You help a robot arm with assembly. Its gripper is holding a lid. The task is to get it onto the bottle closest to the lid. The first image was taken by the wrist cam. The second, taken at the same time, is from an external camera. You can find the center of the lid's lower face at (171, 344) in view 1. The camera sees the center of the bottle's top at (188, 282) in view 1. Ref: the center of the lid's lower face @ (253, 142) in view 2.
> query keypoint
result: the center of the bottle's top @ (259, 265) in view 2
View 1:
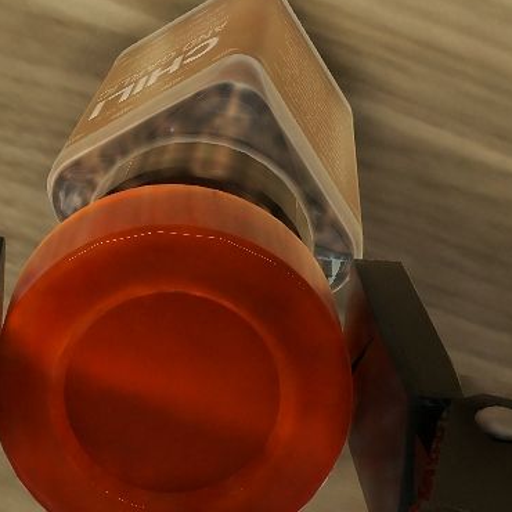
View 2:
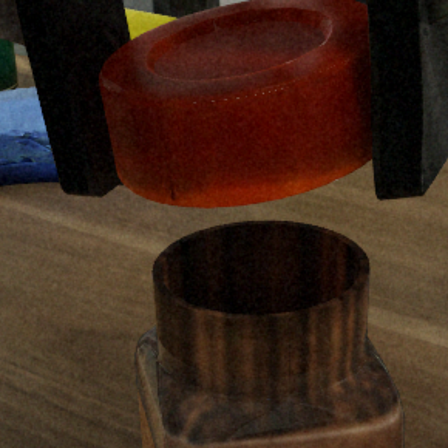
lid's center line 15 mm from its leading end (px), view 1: (170, 395)
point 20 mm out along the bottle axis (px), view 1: (173, 346)
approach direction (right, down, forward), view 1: [0.15, -0.30, 0.94]
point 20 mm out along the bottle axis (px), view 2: (257, 154)
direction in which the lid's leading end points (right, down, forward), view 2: [0.21, 0.81, 0.55]
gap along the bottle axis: 22.8 mm
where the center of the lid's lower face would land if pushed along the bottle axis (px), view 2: (256, 269)
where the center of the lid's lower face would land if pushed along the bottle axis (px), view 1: (189, 271)

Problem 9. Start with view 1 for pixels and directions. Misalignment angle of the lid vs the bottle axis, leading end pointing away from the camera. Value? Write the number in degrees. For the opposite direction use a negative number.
6.0

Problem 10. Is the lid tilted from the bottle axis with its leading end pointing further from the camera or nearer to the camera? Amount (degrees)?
further, 6.0 degrees

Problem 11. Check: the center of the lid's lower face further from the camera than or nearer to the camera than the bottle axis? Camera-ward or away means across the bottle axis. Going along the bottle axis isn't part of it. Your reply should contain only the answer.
nearer

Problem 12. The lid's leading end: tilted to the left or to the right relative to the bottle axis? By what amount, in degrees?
left, 5.0 degrees

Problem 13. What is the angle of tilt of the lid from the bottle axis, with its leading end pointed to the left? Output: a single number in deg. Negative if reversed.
5.0
